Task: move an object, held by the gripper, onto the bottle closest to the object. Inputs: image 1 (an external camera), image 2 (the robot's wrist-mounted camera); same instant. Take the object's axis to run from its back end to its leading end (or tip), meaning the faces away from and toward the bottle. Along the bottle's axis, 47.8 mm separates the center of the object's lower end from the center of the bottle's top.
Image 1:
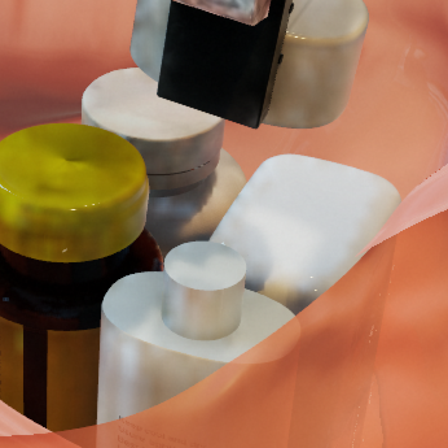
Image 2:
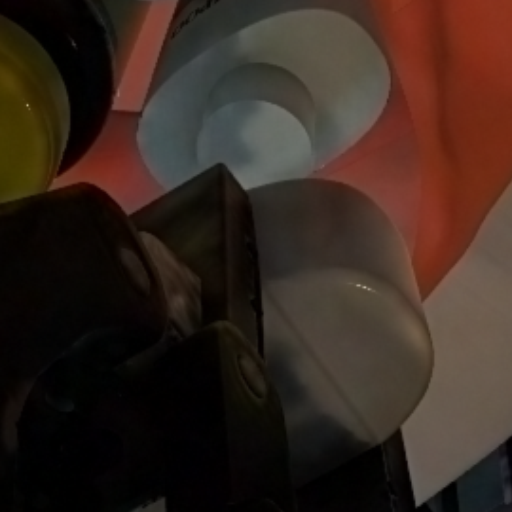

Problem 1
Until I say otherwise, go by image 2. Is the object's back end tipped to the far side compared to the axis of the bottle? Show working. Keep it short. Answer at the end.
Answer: Leading end at (234, 307)
10 mm back along its center line: (236, 355)
If it were straight, that would be at (226, 355)
The difference has a component of 2.3 px to the near side
At about 7.07 px/mm, that's 2.3 / 7.07 = 0.3 mm
Its back end leans asin(0.3 / 10) = 2° that way, so its leading end points to the far side
Answer: No
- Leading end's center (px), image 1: (238, 72)
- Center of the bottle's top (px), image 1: (205, 265)
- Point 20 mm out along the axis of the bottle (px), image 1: (211, 188)
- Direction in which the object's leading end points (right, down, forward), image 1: [-0.13, 0.72, 0.69]
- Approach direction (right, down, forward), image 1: [-0.04, 0.79, 0.62]
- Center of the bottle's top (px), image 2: (253, 152)
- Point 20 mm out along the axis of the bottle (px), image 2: (242, 217)
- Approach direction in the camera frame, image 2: [0.17, -0.34, 0.92]
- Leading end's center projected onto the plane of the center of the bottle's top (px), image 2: (263, 133)
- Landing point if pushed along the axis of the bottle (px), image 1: (221, 264)
